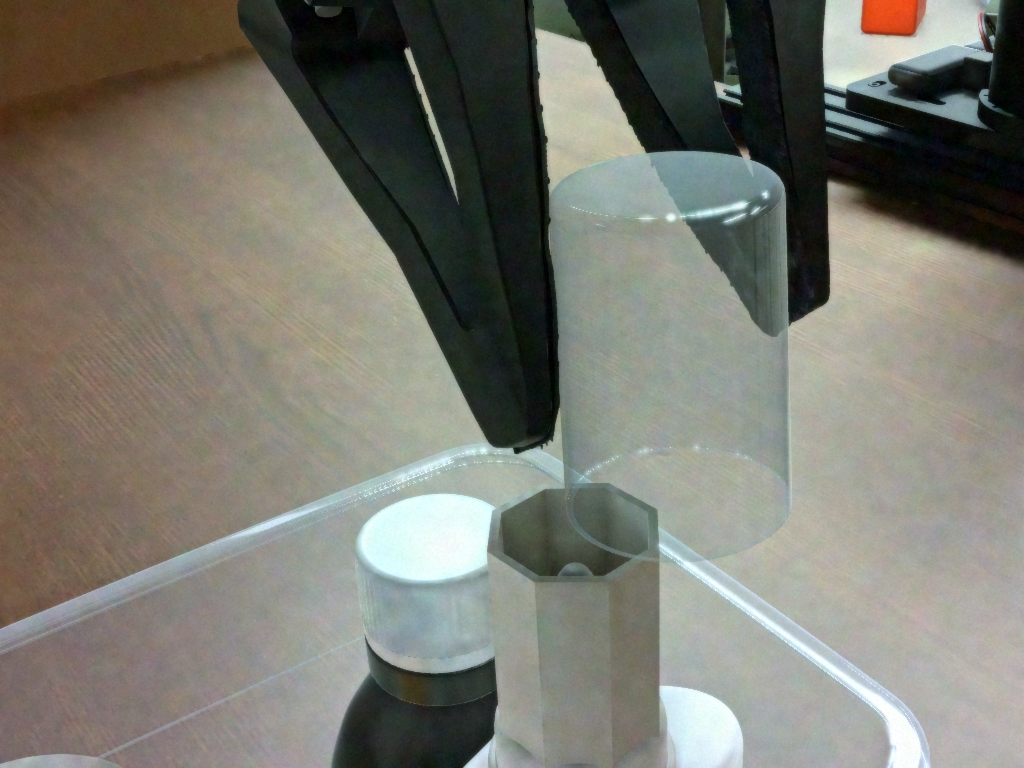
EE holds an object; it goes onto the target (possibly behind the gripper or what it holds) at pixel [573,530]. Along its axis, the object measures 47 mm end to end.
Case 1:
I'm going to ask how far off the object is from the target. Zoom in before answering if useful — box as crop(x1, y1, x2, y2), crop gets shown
crop(380, 50, 1010, 680)
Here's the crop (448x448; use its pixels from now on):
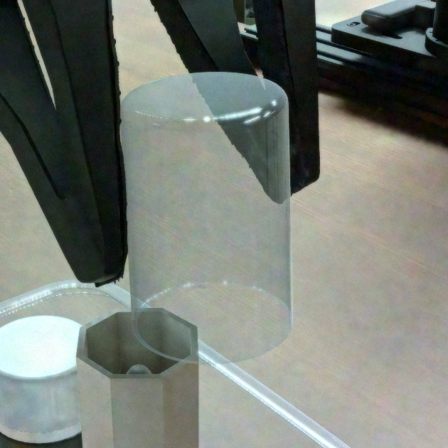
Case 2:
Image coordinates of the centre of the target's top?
(137, 341)
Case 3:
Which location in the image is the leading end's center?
(211, 320)
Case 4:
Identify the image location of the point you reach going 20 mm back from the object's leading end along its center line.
(208, 229)
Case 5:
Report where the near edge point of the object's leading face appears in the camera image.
(215, 365)
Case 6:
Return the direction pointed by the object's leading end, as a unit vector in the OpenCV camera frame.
[0.09, 0.90, 0.44]
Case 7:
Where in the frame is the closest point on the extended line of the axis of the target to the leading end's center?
(136, 322)
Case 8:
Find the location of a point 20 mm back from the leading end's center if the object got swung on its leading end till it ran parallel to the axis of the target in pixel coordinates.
(212, 232)
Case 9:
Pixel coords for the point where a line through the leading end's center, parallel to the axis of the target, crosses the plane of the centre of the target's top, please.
(211, 339)
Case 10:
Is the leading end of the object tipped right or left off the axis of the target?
Right
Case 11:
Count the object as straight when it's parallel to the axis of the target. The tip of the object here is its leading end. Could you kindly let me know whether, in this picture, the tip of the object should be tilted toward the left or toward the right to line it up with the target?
The tip should be tilted toward the left.
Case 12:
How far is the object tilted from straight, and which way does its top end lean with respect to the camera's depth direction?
3 degrees, top end away from the camera
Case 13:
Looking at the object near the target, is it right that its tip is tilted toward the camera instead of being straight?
Yes
